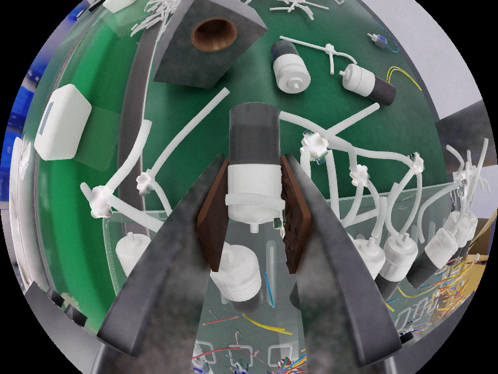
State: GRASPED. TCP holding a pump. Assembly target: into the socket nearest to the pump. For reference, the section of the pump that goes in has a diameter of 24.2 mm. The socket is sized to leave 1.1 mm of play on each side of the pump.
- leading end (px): x=254, y=108
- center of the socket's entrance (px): x=214, y=35
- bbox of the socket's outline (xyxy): [193, 19, 234, 50]
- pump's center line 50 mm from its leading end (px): x=254, y=210
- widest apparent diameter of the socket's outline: 42 px
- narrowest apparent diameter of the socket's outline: 30 px
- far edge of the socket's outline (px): x=219, y=48
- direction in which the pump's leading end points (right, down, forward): [0.00, -1.00, -0.05]
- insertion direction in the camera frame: [-0.24, -0.97, 0.07]
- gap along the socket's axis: 61 mm
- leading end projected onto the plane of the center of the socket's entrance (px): x=230, y=38

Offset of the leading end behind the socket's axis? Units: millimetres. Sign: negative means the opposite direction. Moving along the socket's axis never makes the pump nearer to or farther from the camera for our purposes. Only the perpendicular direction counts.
+7

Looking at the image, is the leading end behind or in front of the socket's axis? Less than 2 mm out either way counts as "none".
behind

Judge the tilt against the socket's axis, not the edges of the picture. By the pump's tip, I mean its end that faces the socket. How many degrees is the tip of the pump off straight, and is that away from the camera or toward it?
6°, toward the camera

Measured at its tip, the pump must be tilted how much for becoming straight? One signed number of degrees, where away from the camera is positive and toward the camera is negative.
+6°
